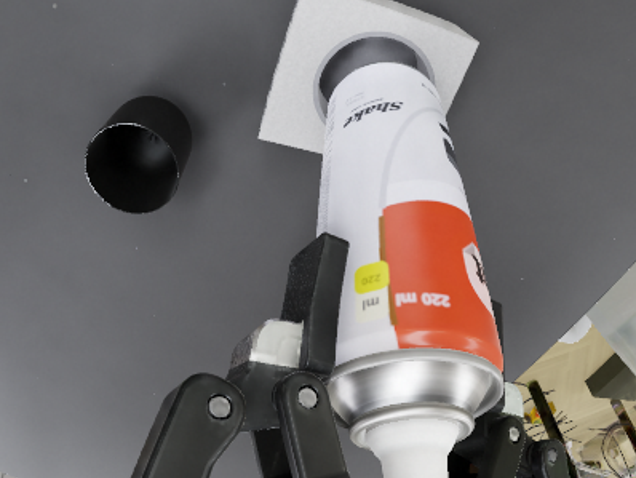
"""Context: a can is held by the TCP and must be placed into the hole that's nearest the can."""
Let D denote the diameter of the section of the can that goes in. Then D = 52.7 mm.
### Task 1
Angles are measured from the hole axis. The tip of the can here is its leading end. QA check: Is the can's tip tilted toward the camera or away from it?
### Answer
The tip is tilted 7° toward the camera.
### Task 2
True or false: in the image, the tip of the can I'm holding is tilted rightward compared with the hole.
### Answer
True
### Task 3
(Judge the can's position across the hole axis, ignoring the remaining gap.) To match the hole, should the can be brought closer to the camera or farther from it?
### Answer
Closer
